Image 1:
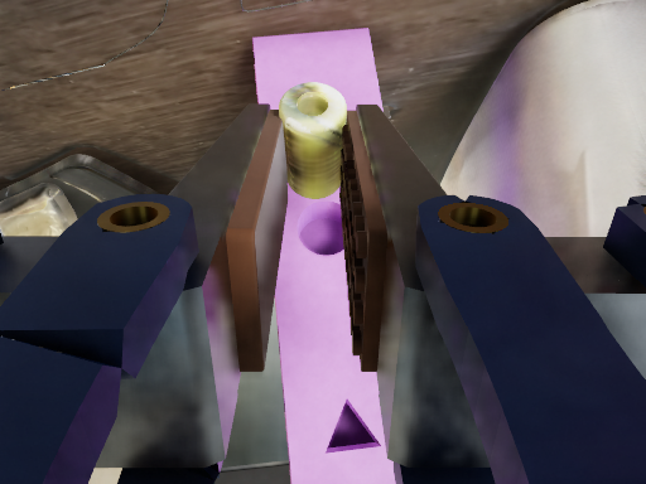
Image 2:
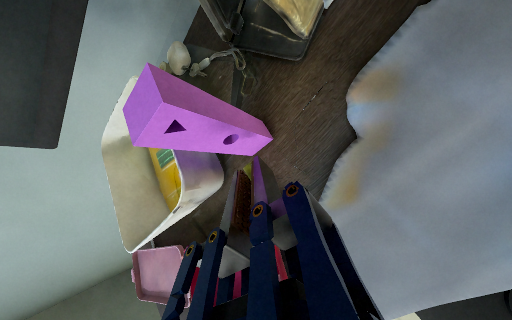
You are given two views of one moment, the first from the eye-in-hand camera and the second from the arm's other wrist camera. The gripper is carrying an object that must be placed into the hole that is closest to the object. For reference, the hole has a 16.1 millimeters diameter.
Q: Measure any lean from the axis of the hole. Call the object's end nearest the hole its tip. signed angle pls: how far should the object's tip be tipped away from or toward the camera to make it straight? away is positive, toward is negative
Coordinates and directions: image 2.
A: +10°
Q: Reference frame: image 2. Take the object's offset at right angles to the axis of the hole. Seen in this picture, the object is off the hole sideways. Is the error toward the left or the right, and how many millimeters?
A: Toward the right, 3 mm
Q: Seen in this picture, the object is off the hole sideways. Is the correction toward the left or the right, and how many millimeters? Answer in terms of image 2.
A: Toward the left, 3 mm
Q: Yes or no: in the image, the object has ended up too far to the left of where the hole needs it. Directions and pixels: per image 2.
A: No
